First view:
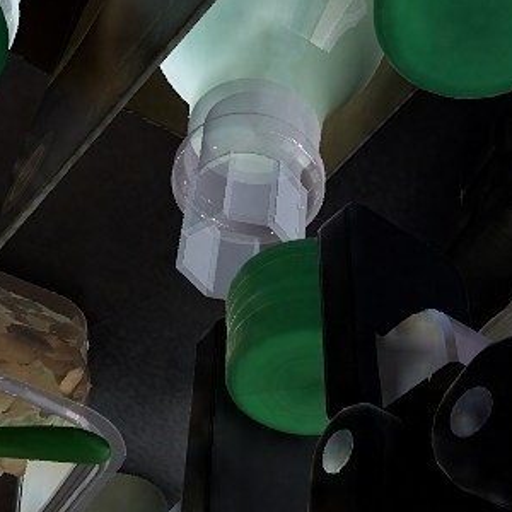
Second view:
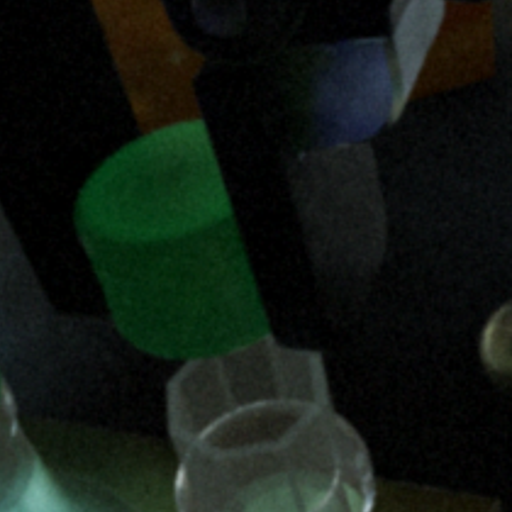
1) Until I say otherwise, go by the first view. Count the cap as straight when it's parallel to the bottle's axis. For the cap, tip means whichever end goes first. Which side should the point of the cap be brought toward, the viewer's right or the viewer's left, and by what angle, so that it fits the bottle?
The viewer's right, 3°

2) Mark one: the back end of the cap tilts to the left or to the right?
right

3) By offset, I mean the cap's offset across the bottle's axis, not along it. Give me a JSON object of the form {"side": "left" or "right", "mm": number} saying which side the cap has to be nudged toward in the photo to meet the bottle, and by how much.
{"side": "left", "mm": 11.4}

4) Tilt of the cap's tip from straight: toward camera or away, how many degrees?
Away, 2°

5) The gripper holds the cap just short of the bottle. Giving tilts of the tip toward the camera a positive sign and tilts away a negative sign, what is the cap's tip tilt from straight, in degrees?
-2°

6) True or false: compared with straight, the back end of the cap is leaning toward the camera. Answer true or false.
true
